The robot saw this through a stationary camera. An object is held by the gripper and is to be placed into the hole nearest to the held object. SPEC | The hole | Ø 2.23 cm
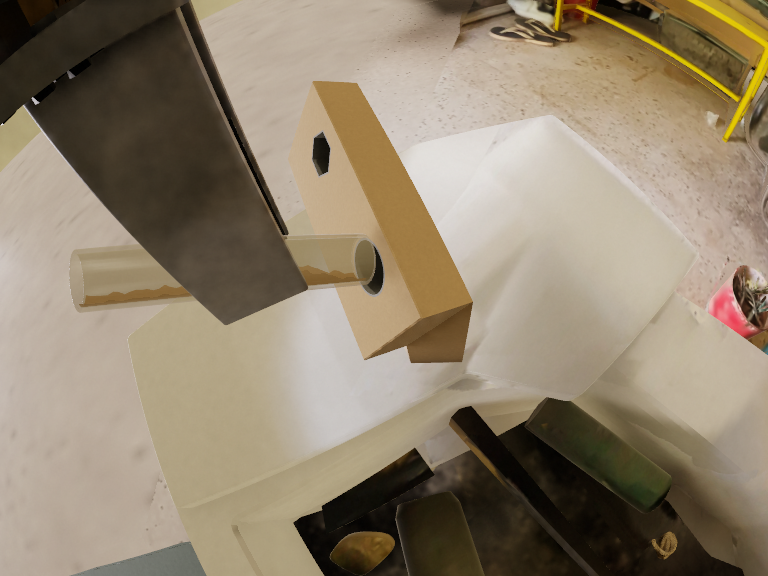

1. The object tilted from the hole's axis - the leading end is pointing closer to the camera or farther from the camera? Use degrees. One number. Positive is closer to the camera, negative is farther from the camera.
-1

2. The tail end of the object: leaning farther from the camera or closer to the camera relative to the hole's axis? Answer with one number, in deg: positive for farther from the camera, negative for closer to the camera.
-1

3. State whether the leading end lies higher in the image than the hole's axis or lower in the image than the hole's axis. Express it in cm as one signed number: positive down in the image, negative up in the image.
-0.36

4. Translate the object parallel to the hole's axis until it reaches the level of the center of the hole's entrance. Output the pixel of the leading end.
[377, 256]

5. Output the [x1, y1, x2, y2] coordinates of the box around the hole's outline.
[355, 240, 383, 294]

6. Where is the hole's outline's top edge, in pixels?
[362, 240]

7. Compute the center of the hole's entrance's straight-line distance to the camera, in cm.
14.9 cm

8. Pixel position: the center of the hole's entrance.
[368, 267]

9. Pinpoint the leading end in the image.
[362, 259]

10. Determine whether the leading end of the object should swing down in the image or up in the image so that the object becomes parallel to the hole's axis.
up

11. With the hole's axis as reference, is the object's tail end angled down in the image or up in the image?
up

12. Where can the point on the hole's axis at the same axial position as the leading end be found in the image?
[354, 270]

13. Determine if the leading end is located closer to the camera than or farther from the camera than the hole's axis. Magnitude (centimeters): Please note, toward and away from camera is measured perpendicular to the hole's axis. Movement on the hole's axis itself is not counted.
closer, 0.89 cm

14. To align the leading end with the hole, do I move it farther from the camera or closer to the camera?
farther

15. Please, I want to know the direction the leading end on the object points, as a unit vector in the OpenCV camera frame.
[0.85, -0.09, 0.53]

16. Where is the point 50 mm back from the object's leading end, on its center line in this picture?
[227, 268]
